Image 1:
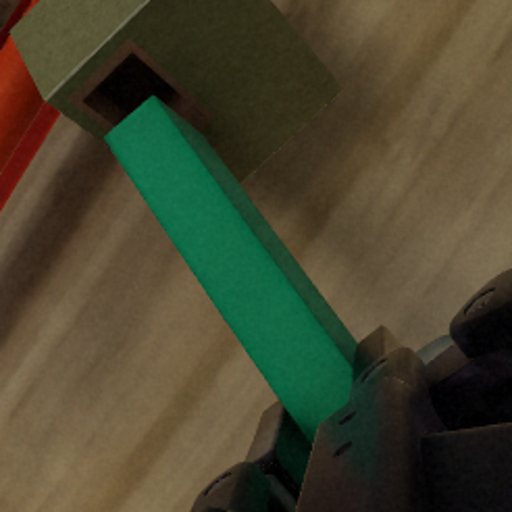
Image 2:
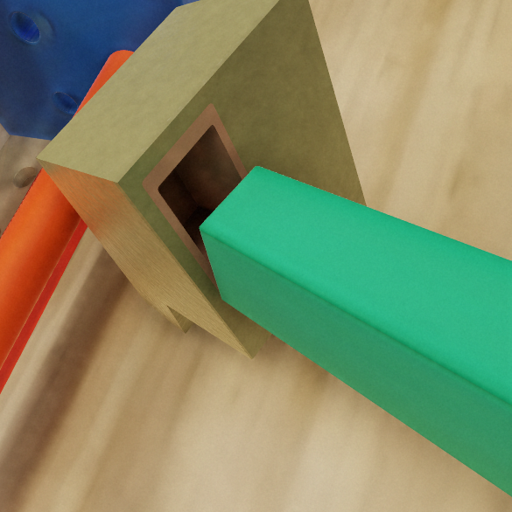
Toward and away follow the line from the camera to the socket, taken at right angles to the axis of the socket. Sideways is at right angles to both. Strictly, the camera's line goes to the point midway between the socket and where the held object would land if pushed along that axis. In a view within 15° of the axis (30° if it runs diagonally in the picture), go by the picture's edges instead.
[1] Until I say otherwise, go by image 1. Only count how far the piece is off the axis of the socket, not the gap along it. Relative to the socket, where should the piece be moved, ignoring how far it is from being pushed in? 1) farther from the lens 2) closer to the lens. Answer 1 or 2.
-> 2
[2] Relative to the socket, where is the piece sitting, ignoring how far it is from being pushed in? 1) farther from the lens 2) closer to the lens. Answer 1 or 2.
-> 1
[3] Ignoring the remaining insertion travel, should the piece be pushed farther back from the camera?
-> No.
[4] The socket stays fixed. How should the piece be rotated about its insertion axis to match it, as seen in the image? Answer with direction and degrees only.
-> counterclockwise 2 degrees
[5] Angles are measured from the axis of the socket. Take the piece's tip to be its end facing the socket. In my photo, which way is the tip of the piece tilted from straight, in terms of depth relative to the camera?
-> Toward the camera
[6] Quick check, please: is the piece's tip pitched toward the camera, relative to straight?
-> Yes
